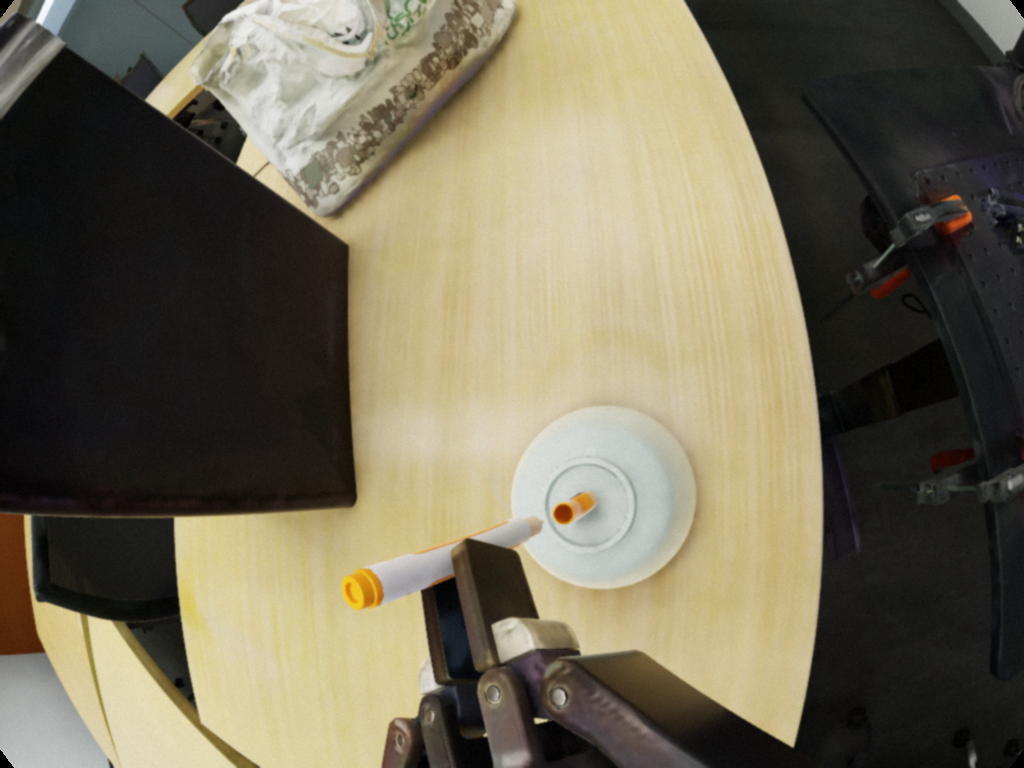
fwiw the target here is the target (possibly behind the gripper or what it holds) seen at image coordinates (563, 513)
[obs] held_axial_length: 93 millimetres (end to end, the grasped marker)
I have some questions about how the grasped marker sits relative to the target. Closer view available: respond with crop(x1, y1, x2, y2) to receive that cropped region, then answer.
crop(470, 470, 580, 580)
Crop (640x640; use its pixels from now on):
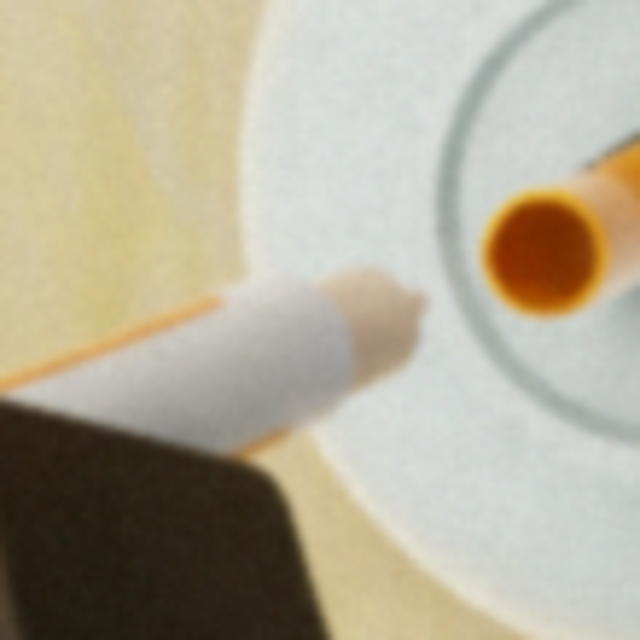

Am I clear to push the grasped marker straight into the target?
Not yet. Tilt the grasped marker's back end 12 deg to the right and 7 deg toward the top of the picture, pivoting on its leading end. Move the grasped marker 2 mm to the right and 1 mm toward the top of the picture. Then slide it straight in.

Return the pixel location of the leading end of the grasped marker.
(420, 300)

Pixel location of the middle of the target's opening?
(543, 254)

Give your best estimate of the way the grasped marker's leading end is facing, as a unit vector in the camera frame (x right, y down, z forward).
[0.53, 0.06, 0.85]

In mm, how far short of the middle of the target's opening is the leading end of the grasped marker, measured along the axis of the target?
Can't tell exactly when looking along the axis: probably 18 to 39 mm. A look from the side would help.

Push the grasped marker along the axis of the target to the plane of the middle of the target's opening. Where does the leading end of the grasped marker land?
(517, 262)
